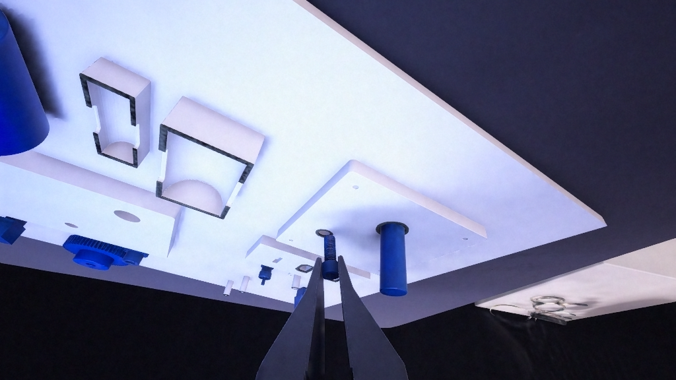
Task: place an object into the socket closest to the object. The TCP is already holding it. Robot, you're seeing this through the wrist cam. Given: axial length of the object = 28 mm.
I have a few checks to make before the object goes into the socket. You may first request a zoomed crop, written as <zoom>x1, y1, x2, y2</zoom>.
<zoom>280, 220, 380, 320</zoom>
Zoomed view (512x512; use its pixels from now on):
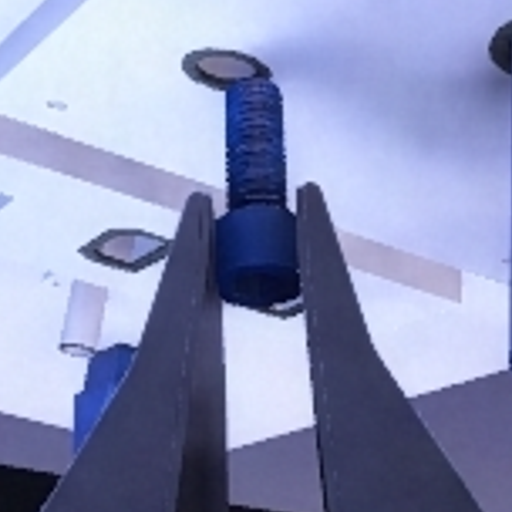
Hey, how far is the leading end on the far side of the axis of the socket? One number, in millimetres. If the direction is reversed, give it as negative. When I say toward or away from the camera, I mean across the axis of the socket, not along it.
-5
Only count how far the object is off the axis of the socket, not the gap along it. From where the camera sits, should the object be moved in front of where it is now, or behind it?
behind
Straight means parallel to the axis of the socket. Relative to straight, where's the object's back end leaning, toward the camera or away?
It's leaning toward the camera.
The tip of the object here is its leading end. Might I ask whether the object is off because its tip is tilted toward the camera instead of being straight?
No
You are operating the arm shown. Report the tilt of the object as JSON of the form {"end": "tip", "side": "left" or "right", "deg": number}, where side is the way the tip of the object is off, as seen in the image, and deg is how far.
{"end": "tip", "side": "left", "deg": 8.3}
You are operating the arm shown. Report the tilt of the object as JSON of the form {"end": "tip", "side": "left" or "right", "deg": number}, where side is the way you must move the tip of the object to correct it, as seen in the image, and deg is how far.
{"end": "tip", "side": "right", "deg": 8.3}
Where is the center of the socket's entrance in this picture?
(226, 70)
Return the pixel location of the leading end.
(253, 94)
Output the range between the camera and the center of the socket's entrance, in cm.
19.7 cm
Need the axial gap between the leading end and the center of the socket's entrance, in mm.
5 mm
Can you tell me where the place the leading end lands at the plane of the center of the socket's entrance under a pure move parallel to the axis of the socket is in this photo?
(258, 58)
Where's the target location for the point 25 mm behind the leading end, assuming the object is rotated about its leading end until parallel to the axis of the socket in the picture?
(229, 272)
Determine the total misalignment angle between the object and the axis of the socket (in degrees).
11.0°
